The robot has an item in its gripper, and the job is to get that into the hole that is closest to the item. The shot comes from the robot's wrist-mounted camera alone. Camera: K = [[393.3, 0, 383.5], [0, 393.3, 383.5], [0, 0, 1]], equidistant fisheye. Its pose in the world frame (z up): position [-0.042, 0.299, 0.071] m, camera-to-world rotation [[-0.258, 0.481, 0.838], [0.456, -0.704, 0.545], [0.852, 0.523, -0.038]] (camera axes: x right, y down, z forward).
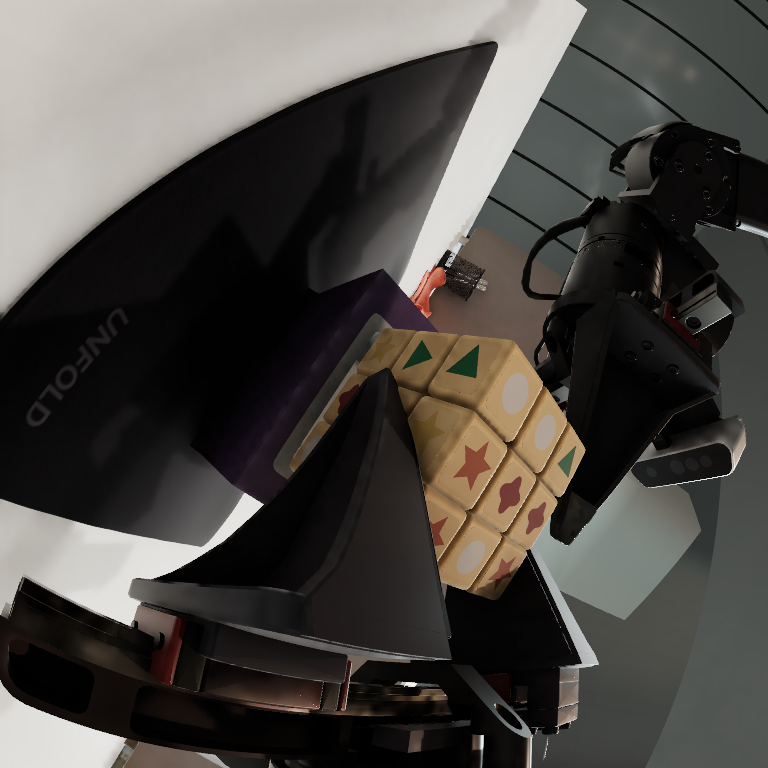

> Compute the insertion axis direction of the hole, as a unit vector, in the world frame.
[0.82, 0.17, -0.54]

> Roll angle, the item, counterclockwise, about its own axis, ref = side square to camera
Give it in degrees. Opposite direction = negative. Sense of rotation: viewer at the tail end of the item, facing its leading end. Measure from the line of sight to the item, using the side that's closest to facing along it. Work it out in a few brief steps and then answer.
Across its leading end, its midline runs from [346, 499] to [431, 373]
Square to the camera, that would run from [354, 503] to [425, 367]
So it's rolled about 8° clockwise
So: -8

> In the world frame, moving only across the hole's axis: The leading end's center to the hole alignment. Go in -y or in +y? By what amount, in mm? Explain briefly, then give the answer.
Move down in the image ≈ 0.5 mm, along [0.41, -0.84, 0.35]
Move away from the camera ≈ 4.8 mm, along [0.39, 0.51, 0.76]
y: 0.5 × -0.84 + 4.8 × 0.51 = 2.0 mm
So: +y, 2.0 mm

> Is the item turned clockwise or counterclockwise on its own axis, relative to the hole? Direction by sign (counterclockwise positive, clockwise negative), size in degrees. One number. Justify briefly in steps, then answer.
Across its leading end, its midline runs from [346, 499] to [431, 373]
Matched to the hole, that would run from [343, 498] to [434, 375]
So it's rolled about 3° counterclockwise
So: 3

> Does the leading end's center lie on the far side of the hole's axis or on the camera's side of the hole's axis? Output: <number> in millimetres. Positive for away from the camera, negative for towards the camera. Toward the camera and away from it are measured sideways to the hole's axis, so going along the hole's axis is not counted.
-4.8

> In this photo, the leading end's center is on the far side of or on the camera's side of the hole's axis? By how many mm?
camera's side, 4.8 mm

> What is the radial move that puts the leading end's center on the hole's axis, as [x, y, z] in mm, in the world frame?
[2.1, 2.0, 3.8]

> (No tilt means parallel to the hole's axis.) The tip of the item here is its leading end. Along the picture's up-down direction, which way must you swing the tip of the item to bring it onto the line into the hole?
Downward
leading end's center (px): [390, 435]
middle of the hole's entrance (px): [388, 436]
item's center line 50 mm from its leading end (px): [488, 485]
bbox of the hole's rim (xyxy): [289, 328, 461, 533]
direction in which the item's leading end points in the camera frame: [-0.52, -0.17, 0.84]
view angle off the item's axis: 37°
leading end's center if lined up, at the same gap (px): [399, 439]
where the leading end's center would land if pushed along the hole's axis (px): [379, 433]
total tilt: 10°
